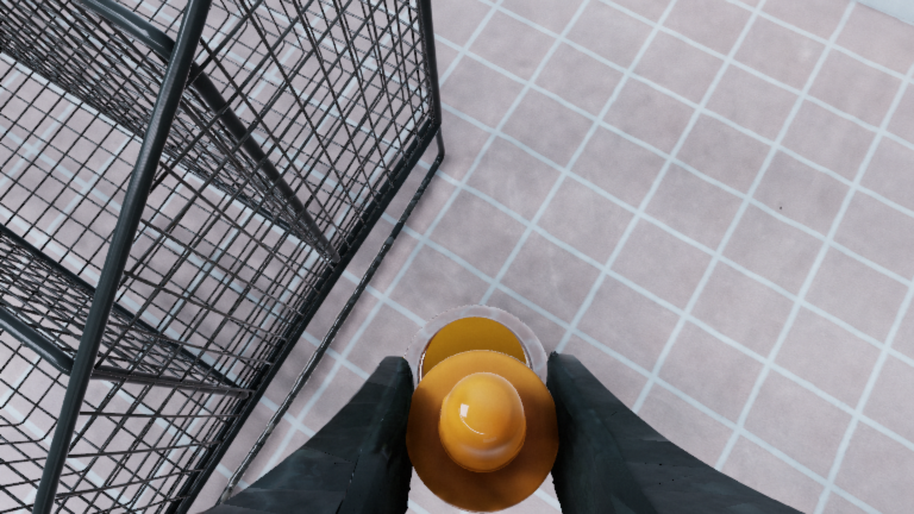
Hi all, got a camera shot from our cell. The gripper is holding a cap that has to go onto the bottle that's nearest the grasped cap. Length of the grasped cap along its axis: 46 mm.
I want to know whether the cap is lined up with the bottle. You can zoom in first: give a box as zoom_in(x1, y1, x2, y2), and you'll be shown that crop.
zoom_in(330, 234, 610, 514)
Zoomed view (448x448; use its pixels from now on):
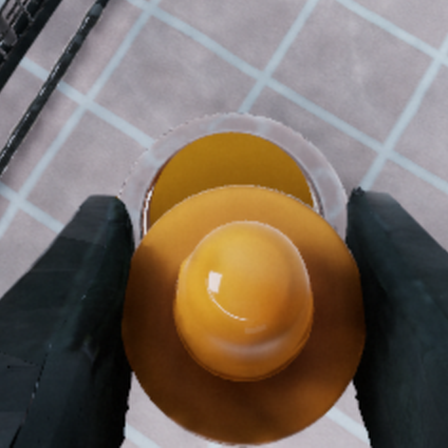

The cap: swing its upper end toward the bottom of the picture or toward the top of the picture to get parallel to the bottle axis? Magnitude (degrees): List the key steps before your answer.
Lower end at [241, 321]
30 mm back along its center line: [243, 297]
If it were straight, that would be at [242, 337]
The difference has a component of 39.2 px toward the top of the picture
At about 9.87 px/mm, that's 39.2 / 9.87 = 4.0 mm
Its upper end leans asin(4.0 / 30) = 8° that way, so its lower end points toward the bottom of the picture
Answer: Down, 8 degrees

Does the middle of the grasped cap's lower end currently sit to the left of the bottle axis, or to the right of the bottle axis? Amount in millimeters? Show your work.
Lower end at [241, 321], bottle at [231, 214]
Gap along the axis ≈ 7.2 mm
Pushed straight on, it lands at [240, 318]
Its miss has a component of 8.2 px to the right
Scale that way ≈ 6.6 px/mm
Offset = 8.2 / 6.6 = 1.2 mm
Answer: Right, 1.2 mm

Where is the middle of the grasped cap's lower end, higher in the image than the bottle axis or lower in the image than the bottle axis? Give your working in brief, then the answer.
Lower end at [241, 321], bottle at [231, 214]
Gap along the axis ≈ 7.2 mm
Pushed straight on, it lands at [240, 318]
Its miss has a component of 103.7 px toward the bottom of the picture
Scale that way ≈ 6.87 px/mm
Offset = 103.7 / 6.87 = 15.1 mm
Answer: Lower
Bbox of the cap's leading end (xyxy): [129, 208, 354, 446]
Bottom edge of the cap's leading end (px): [242, 446]
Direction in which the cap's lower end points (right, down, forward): [0.03, 0.39, 0.92]
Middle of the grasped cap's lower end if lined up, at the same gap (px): [231, 211]
